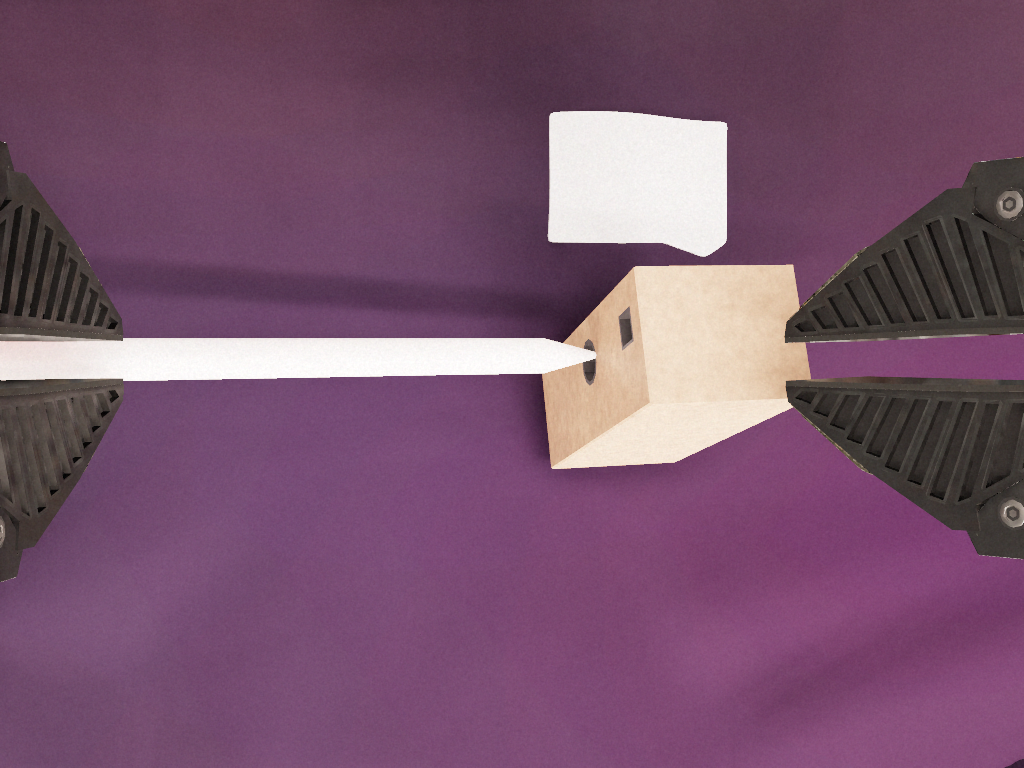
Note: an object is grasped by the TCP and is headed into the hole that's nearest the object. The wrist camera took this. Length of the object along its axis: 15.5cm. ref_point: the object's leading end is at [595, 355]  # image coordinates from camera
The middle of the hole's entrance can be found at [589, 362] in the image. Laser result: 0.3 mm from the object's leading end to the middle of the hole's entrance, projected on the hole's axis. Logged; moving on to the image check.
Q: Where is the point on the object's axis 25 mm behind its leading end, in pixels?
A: [507, 356]
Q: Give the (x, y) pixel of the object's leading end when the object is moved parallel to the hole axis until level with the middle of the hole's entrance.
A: [596, 355]
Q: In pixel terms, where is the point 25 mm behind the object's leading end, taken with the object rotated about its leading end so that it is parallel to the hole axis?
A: [498, 358]
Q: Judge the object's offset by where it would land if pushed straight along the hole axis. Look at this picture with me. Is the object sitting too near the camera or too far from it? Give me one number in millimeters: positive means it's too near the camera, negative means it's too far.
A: +6.5 mm
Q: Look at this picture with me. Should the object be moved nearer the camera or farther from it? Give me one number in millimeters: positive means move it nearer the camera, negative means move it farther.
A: -6.5 mm
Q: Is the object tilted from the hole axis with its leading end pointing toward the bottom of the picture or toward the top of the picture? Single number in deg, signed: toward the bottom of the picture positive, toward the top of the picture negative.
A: 1
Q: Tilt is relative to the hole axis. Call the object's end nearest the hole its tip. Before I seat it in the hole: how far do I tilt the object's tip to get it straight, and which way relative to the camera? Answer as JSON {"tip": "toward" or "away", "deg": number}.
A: {"tip": "toward", "deg": 14}
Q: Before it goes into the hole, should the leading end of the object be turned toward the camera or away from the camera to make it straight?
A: toward
